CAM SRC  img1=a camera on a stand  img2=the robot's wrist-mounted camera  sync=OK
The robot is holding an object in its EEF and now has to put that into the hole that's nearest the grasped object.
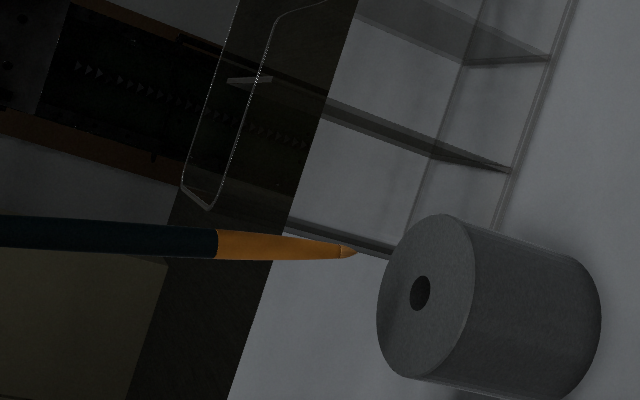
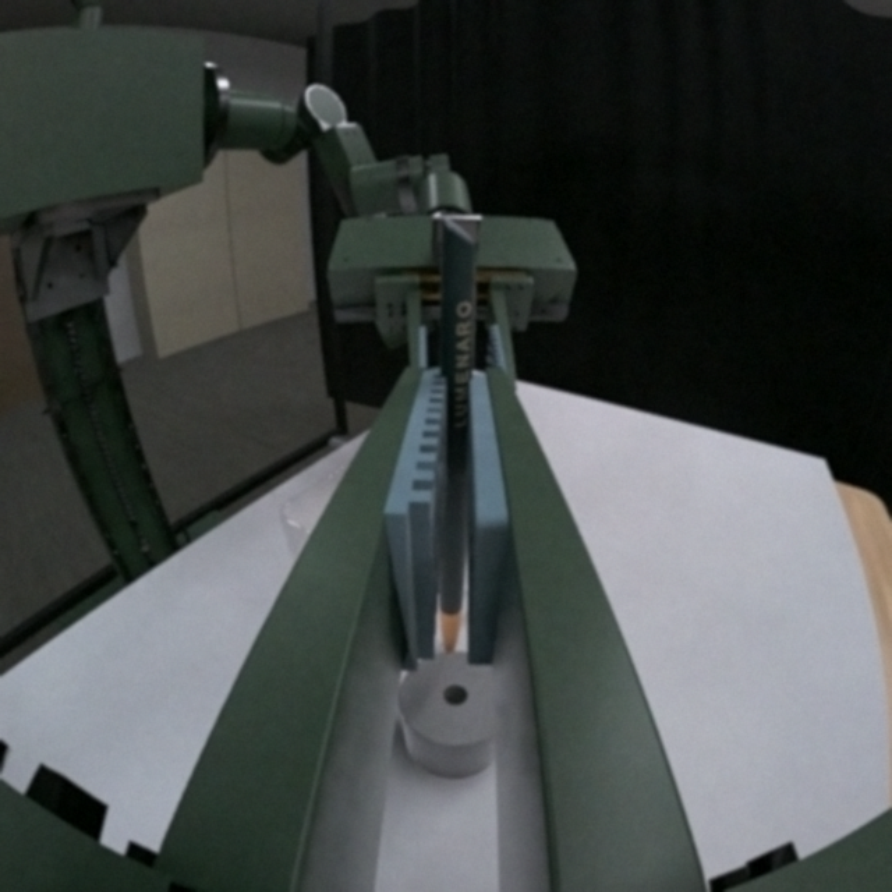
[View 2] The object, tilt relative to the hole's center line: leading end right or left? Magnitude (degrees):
0.7 deg left
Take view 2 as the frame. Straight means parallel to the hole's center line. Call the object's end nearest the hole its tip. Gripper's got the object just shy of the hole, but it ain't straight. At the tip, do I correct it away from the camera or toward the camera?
Toward
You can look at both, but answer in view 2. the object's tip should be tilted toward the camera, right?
yes
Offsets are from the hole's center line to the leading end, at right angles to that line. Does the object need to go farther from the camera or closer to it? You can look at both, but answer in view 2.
Closer to the camera, by 7.8 mm.
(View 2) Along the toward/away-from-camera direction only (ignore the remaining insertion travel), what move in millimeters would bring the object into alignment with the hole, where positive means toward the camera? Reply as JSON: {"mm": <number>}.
{"mm": 7.8}
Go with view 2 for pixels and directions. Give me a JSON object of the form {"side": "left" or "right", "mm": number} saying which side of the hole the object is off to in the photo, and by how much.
{"side": "left", "mm": 2.7}
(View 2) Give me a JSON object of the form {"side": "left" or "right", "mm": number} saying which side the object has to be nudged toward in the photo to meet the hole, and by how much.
{"side": "right", "mm": 2.7}
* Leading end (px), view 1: [357, 252]
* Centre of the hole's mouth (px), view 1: [419, 293]
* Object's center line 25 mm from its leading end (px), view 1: [275, 247]
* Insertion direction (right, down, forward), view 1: [0.88, 0.28, 0.38]
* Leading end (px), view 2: [449, 654]
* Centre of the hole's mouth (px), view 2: [455, 695]
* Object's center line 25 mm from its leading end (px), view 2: [450, 628]
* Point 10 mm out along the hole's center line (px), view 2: [455, 683]
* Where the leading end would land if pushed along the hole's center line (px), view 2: [449, 679]
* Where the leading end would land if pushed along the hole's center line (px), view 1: [415, 269]
